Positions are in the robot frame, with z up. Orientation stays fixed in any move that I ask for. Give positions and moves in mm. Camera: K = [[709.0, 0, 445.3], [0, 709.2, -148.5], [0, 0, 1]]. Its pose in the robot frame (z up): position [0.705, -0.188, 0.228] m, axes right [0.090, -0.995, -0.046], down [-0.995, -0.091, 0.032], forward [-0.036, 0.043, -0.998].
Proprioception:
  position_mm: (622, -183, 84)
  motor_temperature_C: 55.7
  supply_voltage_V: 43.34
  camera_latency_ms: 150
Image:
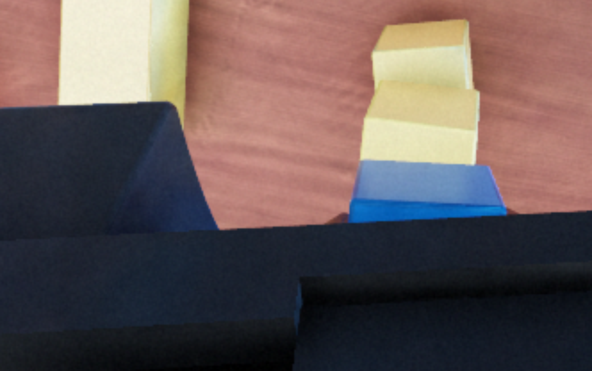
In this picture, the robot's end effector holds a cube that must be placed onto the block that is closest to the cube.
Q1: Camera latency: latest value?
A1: 150 ms

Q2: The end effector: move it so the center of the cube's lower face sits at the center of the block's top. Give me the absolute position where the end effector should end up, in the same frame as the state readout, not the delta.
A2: (619, -179, 55)

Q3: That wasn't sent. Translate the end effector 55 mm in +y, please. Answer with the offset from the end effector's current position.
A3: (0, 55, 0)
